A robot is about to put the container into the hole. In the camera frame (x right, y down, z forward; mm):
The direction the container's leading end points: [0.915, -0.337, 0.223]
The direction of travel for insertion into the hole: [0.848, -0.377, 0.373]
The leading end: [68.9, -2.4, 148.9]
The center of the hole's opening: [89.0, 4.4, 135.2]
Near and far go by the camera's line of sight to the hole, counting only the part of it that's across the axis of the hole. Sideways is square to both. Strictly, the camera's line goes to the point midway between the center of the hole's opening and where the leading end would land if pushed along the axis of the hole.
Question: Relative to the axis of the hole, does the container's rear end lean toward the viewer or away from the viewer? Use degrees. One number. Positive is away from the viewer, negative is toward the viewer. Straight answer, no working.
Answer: 7.5
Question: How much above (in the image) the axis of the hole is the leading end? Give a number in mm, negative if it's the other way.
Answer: 19.3
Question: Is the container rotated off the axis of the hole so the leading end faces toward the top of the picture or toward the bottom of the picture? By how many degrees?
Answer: 6.2° down
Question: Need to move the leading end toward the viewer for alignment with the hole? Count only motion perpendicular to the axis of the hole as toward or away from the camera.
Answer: Yes
